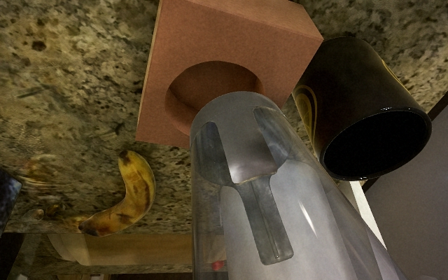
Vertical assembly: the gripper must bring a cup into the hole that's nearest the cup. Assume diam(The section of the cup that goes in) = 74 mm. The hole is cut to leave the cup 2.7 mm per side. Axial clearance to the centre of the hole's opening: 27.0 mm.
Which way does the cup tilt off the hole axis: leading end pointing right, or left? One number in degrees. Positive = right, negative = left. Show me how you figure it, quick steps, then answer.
Leading end at (236, 130)
50 mm back along its center line: (253, 180)
If it were straight, that would be at (246, 186)
The difference has a component of 7.9 px right
At about 1.62 px/mm, that's 7.9 / 1.62 = 4.9 mm
Its back end leans asin(4.9 / 50) = 6° that way, so its leading end points left
Answer: -6

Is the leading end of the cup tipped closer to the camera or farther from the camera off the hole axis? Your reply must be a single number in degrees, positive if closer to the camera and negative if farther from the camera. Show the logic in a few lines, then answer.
If it were straight, the cup would be seen about 46° from end-on
It's seen about 40° from end-on
Its back end leans 46 - 40 = 6° closer to the camera, so its leading end points farther from the camera
Answer: -6

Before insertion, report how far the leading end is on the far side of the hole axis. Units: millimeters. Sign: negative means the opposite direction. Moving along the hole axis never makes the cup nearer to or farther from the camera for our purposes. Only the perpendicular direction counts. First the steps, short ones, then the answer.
Leading end at (236, 130), hole at (215, 105)
Gap along the axis ≈ 27.0 mm
Pushed straight in, it lands at (232, 106)
Its miss has a component of 3.2 px farther from the camera
Scale that way ≈ 0.96 px/mm
Offset = 3.2 / 0.96 = 3.3 mm
Answer: +3.3

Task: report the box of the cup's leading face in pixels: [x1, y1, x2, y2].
[190, 90, 280, 163]

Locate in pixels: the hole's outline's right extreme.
(266, 97)

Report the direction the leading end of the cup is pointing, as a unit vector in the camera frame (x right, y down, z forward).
[-0.18, -0.63, 0.75]
